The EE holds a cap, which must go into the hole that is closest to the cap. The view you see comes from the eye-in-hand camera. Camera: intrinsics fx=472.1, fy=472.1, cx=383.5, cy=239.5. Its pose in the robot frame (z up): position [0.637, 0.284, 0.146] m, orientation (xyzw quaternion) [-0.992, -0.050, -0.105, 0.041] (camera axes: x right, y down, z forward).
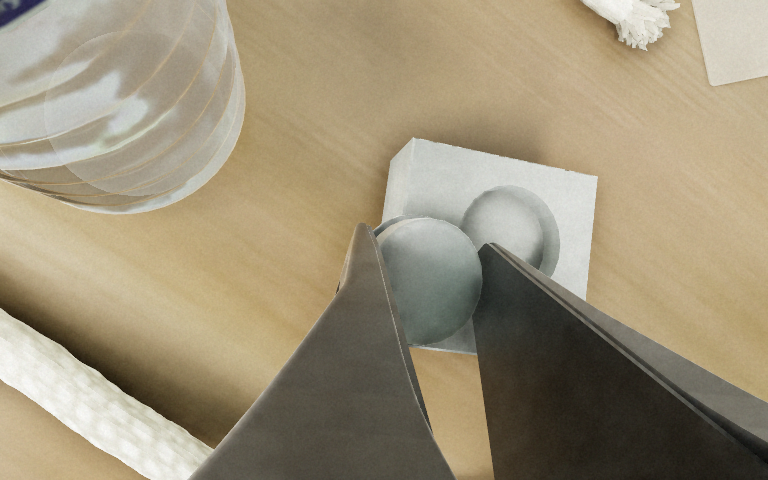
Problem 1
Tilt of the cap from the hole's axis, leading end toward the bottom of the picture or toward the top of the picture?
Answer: Up
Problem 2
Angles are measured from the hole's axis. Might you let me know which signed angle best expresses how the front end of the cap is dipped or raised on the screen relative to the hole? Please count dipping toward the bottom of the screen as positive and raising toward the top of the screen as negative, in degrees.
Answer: -8°
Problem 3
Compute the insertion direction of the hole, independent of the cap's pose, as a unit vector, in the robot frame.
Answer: [0.00, 0.00, -1.00]
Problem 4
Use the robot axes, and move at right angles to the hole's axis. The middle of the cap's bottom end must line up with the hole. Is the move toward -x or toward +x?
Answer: +x
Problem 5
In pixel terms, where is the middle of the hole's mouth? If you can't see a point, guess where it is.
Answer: (510, 242)
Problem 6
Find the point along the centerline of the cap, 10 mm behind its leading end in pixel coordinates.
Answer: (423, 281)
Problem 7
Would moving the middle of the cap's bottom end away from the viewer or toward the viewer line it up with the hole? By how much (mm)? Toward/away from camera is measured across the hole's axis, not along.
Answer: Away, 30 mm
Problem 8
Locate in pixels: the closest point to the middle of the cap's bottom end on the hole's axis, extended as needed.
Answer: (514, 242)
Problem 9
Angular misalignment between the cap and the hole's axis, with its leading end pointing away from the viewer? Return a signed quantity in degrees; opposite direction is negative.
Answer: -3
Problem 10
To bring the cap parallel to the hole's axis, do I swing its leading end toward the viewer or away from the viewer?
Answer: Away
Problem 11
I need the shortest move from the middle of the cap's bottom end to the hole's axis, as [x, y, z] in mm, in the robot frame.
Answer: [28.4, 11.6, 0.0]
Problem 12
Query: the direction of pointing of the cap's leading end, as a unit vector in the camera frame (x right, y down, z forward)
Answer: [-0.27, -0.06, 0.96]
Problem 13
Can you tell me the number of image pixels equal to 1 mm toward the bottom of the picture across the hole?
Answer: 3.7
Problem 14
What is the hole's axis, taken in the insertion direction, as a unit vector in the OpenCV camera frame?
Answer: [-0.21, 0.07, 0.97]
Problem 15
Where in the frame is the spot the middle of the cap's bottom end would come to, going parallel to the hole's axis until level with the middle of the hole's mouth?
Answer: (406, 275)
